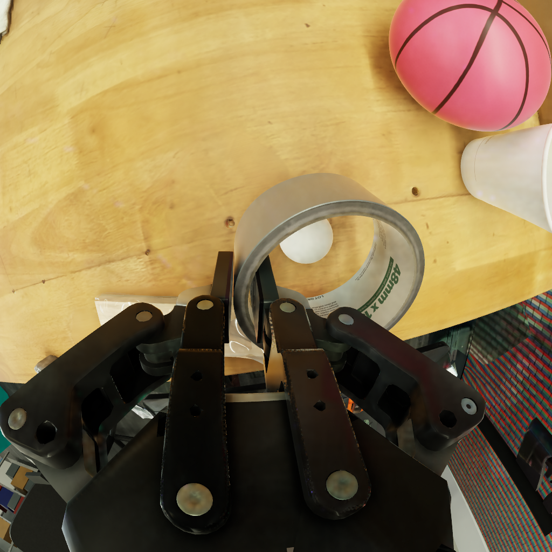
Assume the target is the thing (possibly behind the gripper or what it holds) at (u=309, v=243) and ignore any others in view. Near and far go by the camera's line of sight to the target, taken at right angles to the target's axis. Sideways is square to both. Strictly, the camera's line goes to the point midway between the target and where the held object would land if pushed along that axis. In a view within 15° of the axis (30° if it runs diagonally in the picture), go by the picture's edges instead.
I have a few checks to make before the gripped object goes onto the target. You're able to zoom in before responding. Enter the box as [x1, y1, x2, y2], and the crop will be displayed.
[210, 110, 470, 370]
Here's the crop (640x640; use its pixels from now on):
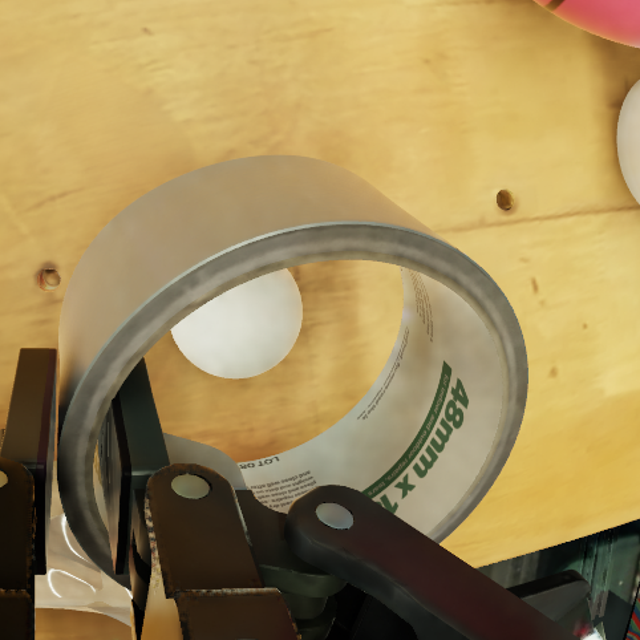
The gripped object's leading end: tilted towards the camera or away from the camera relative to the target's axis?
Towards
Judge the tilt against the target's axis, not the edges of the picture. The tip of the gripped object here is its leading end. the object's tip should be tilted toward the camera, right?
no
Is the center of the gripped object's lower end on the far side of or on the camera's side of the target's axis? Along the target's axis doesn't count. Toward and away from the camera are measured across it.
Camera's side
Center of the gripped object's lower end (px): (252, 338)
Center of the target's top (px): (244, 327)
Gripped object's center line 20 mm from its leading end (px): (275, 382)
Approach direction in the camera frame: [-0.03, -0.36, 0.93]
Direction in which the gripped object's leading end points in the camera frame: [-0.14, -0.56, 0.82]
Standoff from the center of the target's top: 2.1 cm
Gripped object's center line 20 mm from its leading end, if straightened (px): (267, 363)
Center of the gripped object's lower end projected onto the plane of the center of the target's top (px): (241, 318)
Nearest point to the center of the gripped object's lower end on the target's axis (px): (256, 349)
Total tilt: 15°
